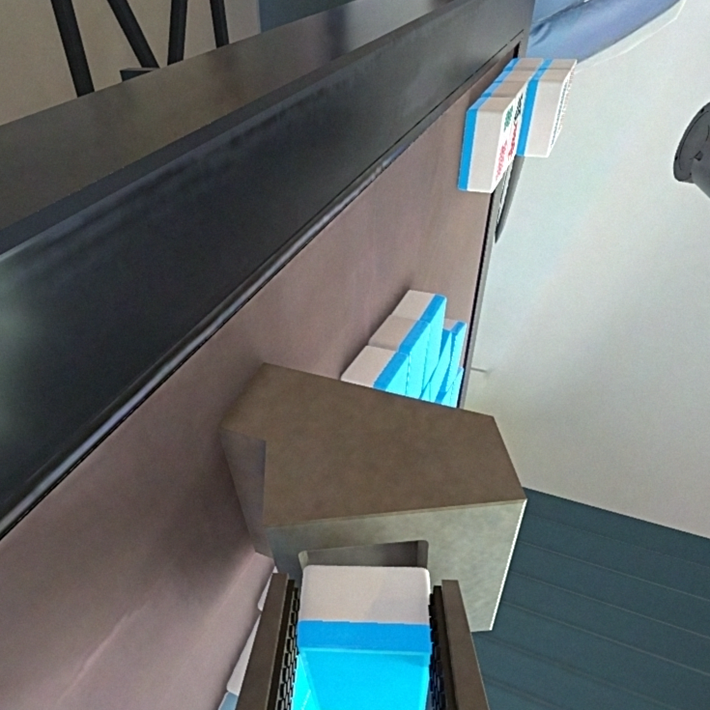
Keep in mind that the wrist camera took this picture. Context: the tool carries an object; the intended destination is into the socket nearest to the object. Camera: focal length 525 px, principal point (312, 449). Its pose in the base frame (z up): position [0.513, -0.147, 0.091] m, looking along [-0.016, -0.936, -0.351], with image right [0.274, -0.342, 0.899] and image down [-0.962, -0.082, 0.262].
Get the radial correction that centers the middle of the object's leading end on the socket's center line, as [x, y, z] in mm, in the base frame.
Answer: [3.8, 4.2, 0.1]
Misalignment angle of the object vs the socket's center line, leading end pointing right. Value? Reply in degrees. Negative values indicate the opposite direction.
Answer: 7
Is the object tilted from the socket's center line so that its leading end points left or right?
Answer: Right
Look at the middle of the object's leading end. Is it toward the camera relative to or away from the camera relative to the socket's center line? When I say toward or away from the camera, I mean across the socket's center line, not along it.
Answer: Away
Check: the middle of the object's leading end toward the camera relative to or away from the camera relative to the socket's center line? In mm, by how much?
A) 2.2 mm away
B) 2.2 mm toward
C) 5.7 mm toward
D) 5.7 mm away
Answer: D
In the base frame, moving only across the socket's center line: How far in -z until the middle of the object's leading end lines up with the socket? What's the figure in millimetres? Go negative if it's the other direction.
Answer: -0.1
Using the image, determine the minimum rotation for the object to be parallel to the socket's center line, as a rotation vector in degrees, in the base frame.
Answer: [5, 5, 0]
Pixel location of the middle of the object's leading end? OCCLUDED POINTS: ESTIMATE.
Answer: (367, 607)
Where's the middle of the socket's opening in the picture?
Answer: (366, 591)
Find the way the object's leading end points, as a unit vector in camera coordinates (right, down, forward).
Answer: [0.09, -0.72, 0.69]
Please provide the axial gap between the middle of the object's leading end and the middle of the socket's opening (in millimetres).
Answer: 2.8 mm
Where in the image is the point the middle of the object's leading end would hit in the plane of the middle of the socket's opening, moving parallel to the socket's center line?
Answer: (366, 599)
